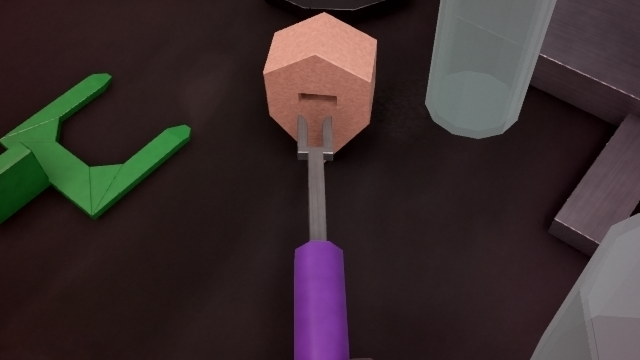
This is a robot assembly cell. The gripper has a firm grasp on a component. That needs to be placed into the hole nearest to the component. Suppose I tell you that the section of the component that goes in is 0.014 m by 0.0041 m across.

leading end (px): (314, 118)
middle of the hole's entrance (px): (317, 99)
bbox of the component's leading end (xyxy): [297, 114, 331, 122]
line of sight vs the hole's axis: 46.9 degrees
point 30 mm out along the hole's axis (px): (305, 155)
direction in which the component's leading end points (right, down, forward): [-0.03, -0.73, 0.68]
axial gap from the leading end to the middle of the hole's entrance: 7.4 mm
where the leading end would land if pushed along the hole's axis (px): (317, 105)

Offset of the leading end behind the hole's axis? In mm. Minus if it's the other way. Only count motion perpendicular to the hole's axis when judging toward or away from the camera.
3.5

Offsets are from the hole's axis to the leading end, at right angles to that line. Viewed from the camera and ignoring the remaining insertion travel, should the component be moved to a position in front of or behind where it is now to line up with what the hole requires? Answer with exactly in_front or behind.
in_front

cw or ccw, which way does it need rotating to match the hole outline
ccw

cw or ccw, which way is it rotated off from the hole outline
cw

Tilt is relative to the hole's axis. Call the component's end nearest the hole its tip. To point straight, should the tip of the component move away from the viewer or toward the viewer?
toward

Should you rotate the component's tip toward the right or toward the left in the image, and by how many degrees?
Toward the right, 8.9°

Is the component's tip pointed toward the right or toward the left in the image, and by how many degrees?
Toward the left, 8.9°
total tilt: 11.8 degrees
